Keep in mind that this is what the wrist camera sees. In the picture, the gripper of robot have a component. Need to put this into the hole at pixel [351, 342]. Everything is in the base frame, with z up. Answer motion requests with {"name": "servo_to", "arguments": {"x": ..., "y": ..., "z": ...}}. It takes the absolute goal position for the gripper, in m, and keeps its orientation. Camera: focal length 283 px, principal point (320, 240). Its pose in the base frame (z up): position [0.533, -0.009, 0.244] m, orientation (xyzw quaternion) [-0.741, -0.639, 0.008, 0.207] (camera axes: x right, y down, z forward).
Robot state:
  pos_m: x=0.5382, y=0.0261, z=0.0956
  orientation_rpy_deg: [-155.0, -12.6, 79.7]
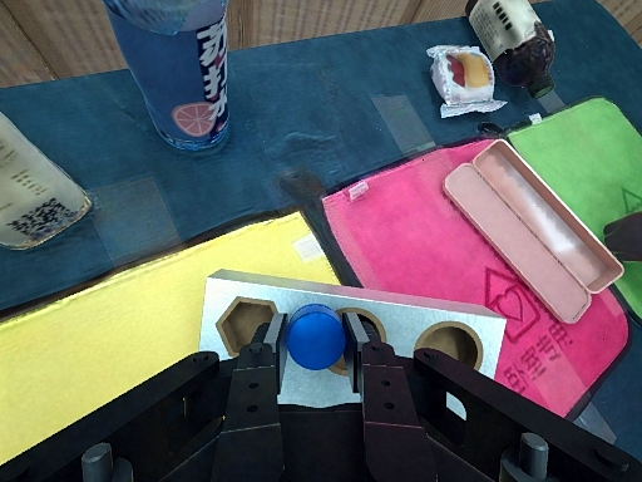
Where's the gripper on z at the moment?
0.0956 m
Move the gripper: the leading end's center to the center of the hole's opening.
{"name": "servo_to", "arguments": {"x": 0.5485, "y": 0.0463, "z": 0.0921}}
